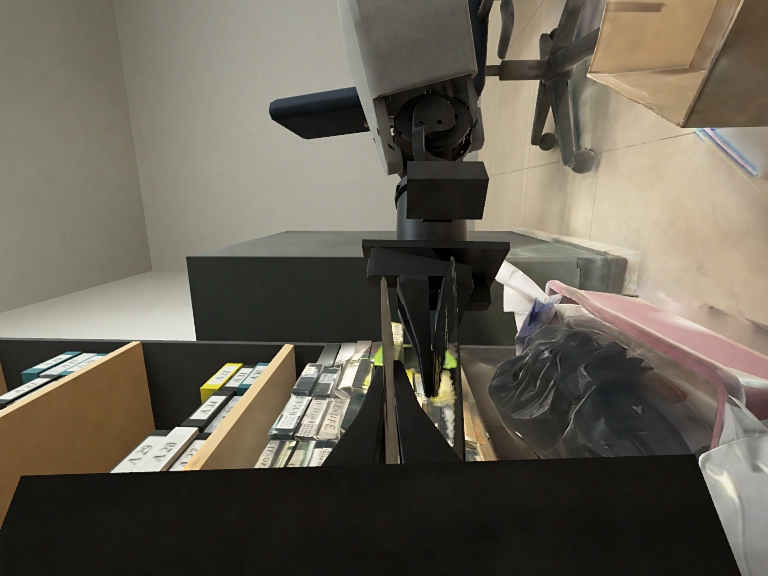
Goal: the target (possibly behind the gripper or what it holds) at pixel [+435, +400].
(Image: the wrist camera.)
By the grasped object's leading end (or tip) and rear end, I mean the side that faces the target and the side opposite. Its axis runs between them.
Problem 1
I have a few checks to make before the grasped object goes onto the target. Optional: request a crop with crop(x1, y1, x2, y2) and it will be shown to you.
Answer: crop(210, 166, 620, 576)
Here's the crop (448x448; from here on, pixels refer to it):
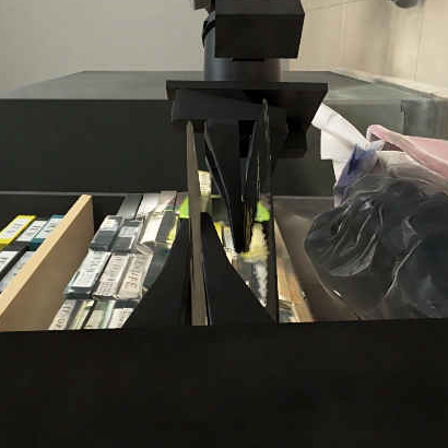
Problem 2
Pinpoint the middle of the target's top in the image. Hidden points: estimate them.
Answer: [246, 256]
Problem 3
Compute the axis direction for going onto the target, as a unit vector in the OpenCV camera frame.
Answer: [1.00, 0.01, -0.05]
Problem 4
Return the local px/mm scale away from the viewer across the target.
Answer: 0.2
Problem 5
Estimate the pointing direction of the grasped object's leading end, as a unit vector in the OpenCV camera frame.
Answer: [1.00, -0.05, -0.03]
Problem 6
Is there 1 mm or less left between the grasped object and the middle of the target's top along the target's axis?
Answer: no
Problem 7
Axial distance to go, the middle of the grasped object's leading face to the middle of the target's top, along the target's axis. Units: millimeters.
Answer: 23 mm
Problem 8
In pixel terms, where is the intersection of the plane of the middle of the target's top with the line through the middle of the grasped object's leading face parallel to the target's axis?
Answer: [244, 249]
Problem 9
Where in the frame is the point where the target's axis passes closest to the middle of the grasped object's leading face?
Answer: [202, 255]
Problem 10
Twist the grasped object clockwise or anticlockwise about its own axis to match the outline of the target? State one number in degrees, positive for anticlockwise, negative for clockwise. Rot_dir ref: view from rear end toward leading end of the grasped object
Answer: +13
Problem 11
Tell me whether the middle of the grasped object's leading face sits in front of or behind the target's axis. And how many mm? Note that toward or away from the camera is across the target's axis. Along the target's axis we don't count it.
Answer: Hard to tell from this view: probably between 4 mm behind and 32 mm behind. I'd look again from closer, or from another side.
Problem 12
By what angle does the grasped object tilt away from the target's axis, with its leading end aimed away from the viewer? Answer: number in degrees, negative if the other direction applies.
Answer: 0
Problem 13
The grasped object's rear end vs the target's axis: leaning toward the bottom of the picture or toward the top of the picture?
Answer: down
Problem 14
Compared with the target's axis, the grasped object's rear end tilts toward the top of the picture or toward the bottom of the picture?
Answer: down
